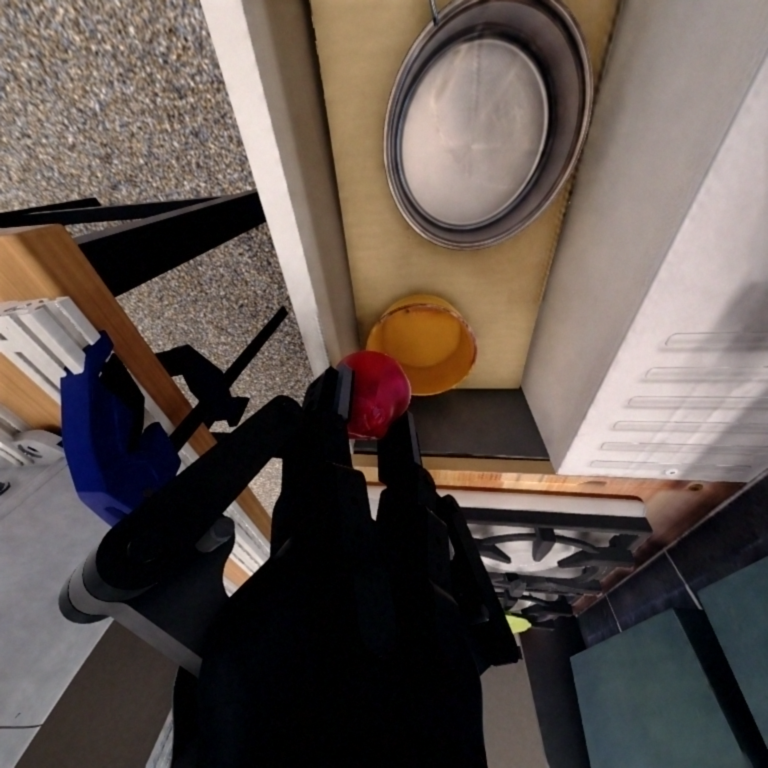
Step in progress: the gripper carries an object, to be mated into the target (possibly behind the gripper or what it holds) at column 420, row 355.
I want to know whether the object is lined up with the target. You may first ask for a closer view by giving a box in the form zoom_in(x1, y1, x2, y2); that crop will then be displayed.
zoom_in(210, 200, 550, 540)
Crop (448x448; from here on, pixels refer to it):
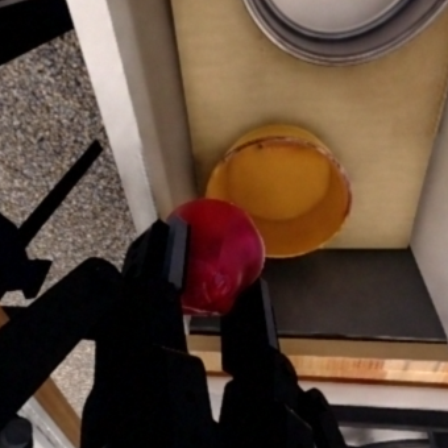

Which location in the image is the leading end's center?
(211, 239)

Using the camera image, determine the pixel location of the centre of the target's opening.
(277, 204)

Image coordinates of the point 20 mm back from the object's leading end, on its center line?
(204, 267)

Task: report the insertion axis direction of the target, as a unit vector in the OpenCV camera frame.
[0.11, -0.64, 0.76]

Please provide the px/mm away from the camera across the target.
1.5

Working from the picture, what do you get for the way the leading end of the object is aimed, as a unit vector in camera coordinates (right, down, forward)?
[0.11, -0.57, 0.82]

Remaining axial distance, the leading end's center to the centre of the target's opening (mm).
52.3 mm

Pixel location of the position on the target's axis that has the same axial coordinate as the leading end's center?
(276, 268)

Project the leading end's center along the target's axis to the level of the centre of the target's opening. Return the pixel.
(224, 178)

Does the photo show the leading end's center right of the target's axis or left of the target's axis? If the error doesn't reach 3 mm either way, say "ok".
left

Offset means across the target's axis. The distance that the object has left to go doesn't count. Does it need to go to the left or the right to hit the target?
right

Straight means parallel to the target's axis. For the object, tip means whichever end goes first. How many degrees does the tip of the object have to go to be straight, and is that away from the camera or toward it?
5°, toward the camera

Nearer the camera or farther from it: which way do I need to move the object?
Farther from it.

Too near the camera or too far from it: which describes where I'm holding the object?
Too near the camera.
